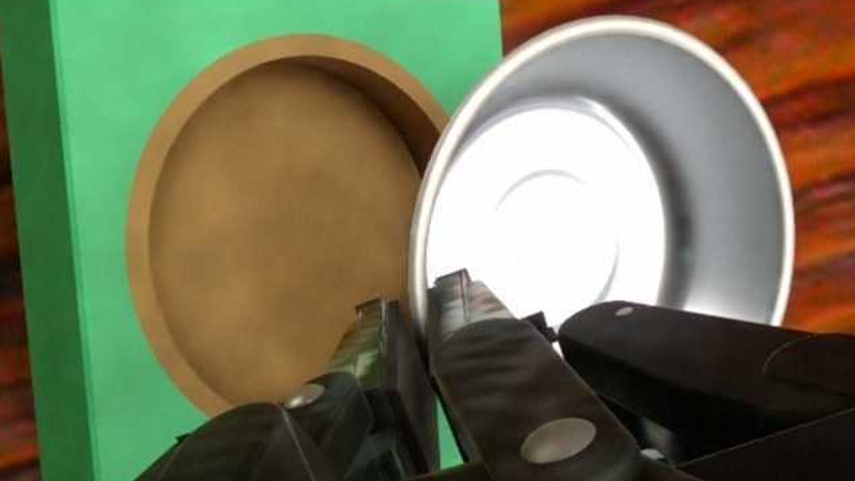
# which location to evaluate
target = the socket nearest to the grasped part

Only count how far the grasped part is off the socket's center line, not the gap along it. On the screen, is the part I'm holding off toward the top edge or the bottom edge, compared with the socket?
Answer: bottom

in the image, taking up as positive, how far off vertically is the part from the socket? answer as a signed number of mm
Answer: -0.8 mm
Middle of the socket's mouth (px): [324, 242]
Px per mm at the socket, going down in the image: 5.5

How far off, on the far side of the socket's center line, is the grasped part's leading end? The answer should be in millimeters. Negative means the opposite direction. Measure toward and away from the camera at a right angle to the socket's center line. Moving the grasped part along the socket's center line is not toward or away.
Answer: +25.5
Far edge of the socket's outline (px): [470, 241]

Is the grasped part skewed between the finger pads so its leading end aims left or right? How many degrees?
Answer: Left, 29.0 deg
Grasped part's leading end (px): [547, 245]
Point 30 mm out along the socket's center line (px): [421, 241]

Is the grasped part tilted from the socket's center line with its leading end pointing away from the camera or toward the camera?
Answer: Away

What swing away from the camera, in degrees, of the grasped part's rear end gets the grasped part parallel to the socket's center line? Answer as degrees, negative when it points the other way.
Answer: +7.9
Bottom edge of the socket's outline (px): [325, 427]
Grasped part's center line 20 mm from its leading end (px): [616, 257]
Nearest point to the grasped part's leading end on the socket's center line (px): [429, 241]

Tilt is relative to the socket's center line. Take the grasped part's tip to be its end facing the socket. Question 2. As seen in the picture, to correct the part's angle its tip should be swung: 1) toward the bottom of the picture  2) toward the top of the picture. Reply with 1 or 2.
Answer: 1

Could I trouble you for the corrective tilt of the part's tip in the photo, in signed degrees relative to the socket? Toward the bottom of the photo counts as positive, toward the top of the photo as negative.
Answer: +5.6°
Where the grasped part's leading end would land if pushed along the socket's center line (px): [437, 245]
